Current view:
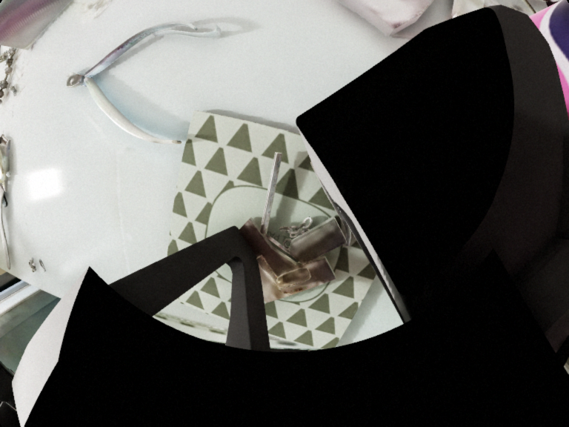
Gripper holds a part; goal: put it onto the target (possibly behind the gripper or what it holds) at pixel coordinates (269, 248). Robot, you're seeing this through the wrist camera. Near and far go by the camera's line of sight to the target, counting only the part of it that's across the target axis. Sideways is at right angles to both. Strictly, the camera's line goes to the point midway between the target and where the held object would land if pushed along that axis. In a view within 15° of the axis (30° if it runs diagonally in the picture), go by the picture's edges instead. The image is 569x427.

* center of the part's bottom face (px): [289, 238]
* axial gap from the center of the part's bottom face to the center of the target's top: 1 mm

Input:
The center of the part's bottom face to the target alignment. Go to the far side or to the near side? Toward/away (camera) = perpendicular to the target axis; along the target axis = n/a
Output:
far side

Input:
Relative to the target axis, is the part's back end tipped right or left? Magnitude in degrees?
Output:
0.4° right

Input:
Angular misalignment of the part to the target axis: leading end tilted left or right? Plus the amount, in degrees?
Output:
0.4° left
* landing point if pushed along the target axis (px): [289, 237]
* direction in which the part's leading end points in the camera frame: [0.12, -0.26, 0.96]
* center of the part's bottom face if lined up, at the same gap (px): [269, 249]

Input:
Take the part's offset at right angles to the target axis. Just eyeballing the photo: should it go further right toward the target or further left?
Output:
It should go further left.

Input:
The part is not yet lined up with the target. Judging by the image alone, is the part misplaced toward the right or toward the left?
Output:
Toward the right
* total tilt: 0.5°
